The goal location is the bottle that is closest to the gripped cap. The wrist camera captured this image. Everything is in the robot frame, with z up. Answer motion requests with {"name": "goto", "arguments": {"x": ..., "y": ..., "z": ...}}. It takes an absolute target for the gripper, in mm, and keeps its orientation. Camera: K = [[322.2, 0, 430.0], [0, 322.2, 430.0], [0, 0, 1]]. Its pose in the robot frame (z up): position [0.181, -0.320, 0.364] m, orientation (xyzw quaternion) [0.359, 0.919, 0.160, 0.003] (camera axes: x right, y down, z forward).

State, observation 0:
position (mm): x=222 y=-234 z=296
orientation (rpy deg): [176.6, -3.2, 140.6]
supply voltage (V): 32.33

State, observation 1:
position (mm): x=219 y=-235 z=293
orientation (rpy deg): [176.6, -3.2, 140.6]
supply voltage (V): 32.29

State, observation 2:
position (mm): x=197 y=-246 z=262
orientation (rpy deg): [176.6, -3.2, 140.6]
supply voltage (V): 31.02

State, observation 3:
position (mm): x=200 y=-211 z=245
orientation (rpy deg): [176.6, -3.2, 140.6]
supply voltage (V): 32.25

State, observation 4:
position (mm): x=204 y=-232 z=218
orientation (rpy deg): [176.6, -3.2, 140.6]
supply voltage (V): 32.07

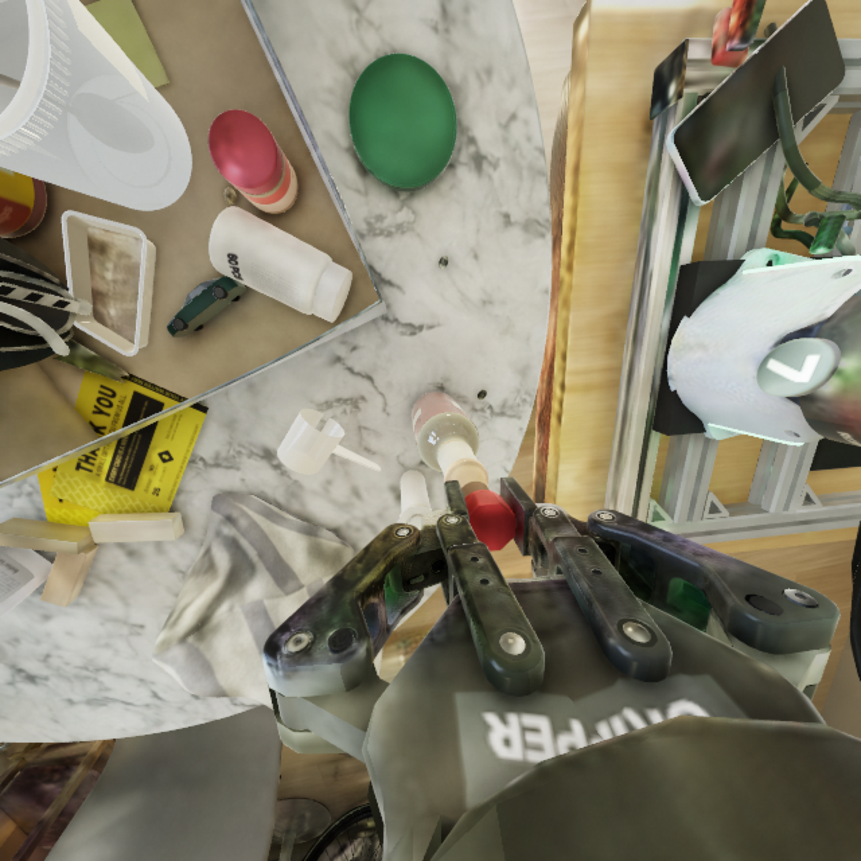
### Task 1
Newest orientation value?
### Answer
[176.6, -3.2, 140.6]

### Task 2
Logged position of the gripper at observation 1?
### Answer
x=219 y=-235 z=293

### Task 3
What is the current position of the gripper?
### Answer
x=204 y=-232 z=218

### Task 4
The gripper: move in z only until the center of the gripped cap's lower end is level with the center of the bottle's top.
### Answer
{"name": "goto", "arguments": {"x": 204, "y": -232, "z": 199}}
